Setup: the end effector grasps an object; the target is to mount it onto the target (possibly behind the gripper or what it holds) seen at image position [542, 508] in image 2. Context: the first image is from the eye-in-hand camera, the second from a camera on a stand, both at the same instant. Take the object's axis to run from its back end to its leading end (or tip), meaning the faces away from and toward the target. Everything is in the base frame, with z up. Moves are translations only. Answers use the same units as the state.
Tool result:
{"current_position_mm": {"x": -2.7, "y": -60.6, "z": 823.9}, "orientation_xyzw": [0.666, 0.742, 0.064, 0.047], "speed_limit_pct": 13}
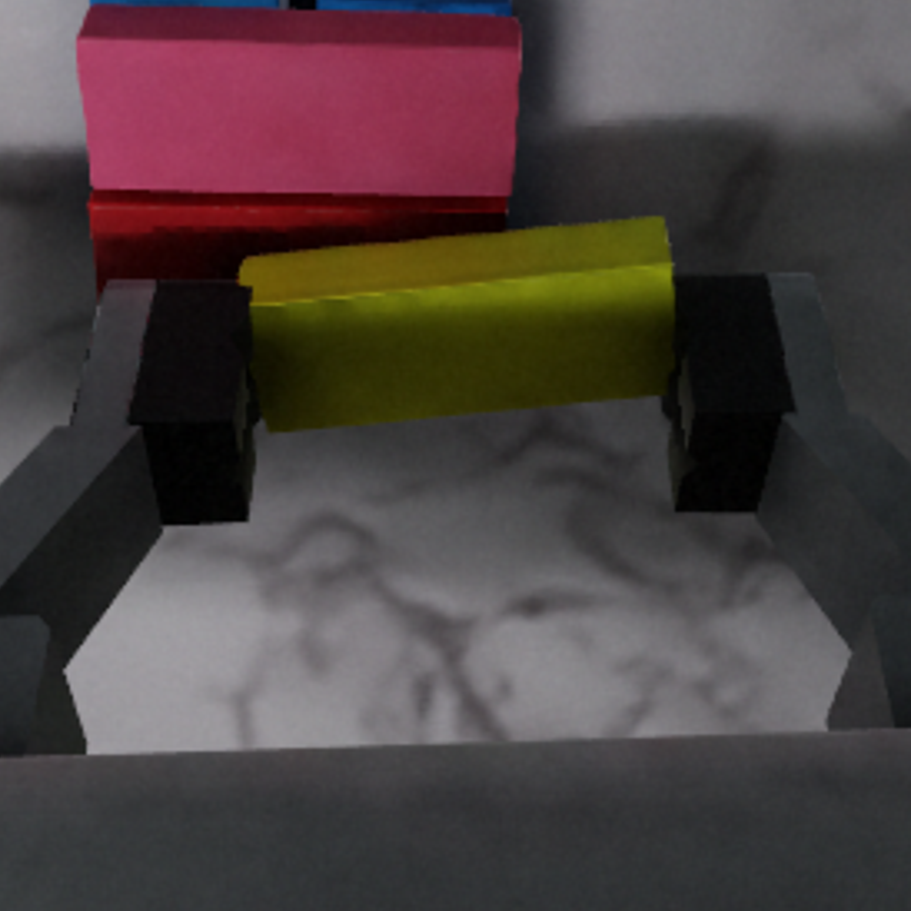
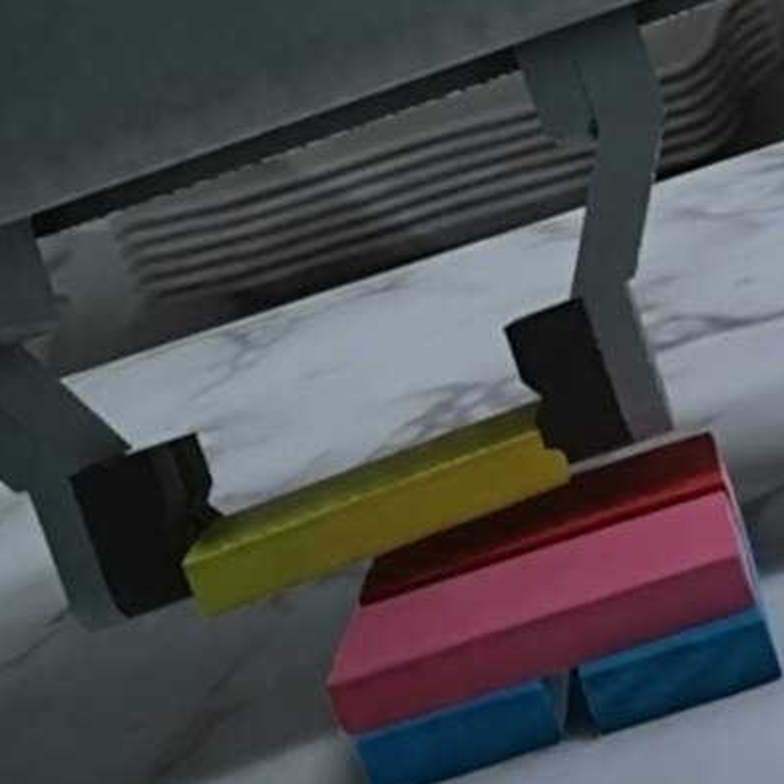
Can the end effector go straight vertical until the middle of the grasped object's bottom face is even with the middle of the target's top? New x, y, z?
{"x": -2.7, "y": -60.6, "z": 820.6}
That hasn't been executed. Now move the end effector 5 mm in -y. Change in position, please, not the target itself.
{"x": 0.0, "y": -5.0, "z": 0.0}
